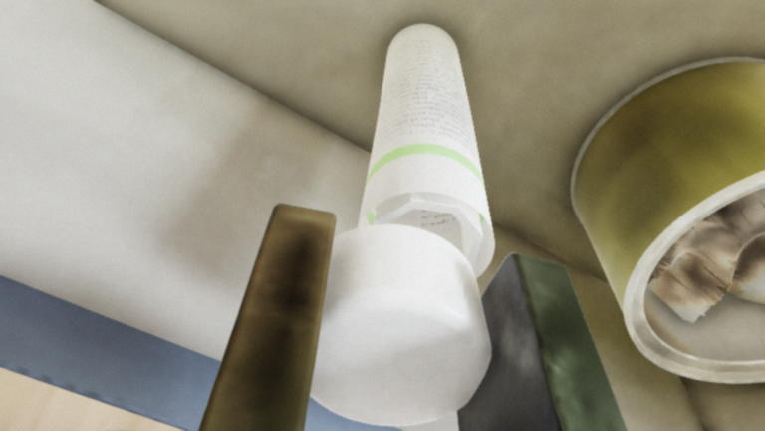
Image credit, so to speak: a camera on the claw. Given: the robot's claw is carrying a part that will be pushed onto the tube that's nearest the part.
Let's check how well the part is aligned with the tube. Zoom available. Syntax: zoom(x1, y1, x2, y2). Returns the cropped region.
zoom(260, 90, 570, 400)
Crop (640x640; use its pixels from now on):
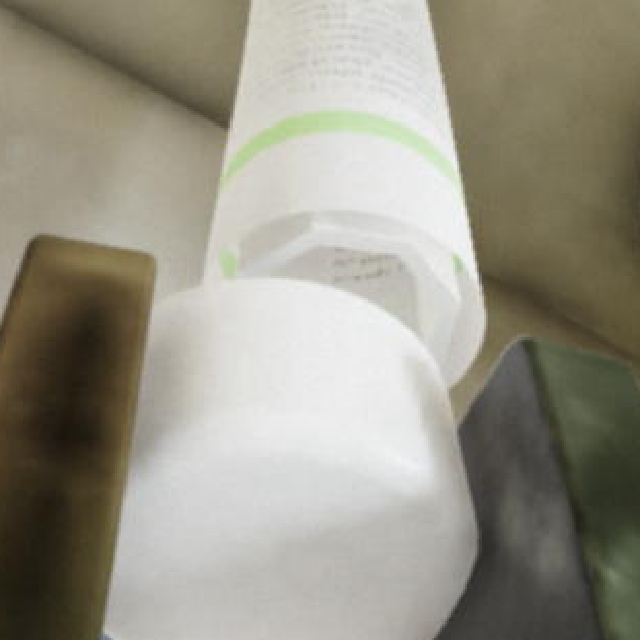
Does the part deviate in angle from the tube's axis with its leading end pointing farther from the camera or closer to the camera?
farther
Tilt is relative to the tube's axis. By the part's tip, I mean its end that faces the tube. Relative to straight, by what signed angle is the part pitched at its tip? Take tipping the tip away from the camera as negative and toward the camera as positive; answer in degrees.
-4°
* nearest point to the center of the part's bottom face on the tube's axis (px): [342, 456]
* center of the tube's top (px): [340, 324]
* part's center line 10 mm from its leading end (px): [271, 530]
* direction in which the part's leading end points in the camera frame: [0.01, -0.55, 0.84]
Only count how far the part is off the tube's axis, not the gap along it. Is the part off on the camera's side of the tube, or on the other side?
the camera's side
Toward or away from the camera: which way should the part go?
Away from the camera
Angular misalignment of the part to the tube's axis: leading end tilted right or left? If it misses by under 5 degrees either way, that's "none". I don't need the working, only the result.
none
